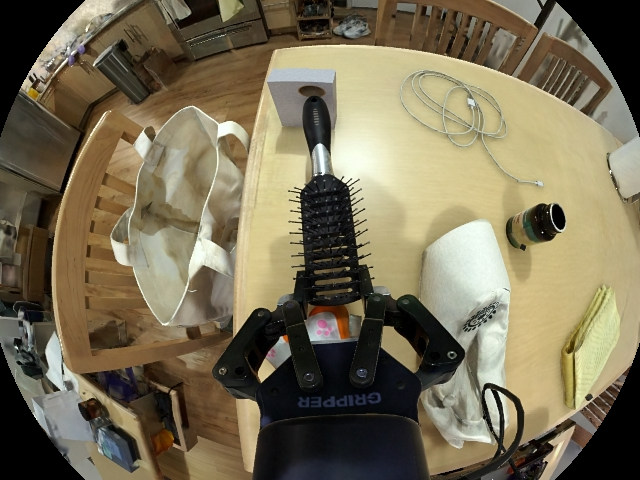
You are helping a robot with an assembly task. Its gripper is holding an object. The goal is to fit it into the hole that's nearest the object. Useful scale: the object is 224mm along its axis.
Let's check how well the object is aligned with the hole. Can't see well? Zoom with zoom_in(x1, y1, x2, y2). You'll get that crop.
zoom_in(250, 70, 350, 170)
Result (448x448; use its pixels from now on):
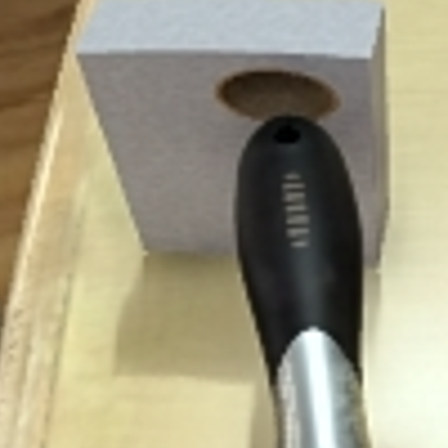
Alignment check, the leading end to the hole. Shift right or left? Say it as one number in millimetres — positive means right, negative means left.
-3.7
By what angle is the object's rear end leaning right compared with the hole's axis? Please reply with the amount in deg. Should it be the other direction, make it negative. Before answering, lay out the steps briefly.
Leading end at (284,118)
50 mm back along its center line: (304,260)
If it were straight, that would be at (245,262)
The difference has a component of 56.1 px right
At about 4.29 px/mm, that's 56.1 / 4.29 = 13.1 mm
Its rear end leans asin(13.1 / 50) = 15° that way, so its leading end points left
Final answer: 15
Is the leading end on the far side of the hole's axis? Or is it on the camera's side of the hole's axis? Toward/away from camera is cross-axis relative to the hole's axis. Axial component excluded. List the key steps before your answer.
Leading end at (284,118), hole at (276,96)
Gap along the axis ≈ 3.8 mm
Pushed straight in, it lands at (287,109)
Its miss has a component of 9.6 px away from the camera
Scale that way ≈ 2.59 px/mm
Offset = 9.6 / 2.59 = 3.7 mm
Final answer: far side
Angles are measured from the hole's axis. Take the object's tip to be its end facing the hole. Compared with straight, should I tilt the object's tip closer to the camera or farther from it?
Closer to the camera.
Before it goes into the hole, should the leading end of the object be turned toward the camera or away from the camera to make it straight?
toward
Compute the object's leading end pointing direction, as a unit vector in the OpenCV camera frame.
[-0.11, -0.98, 0.19]
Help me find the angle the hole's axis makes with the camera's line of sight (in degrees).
45 deg
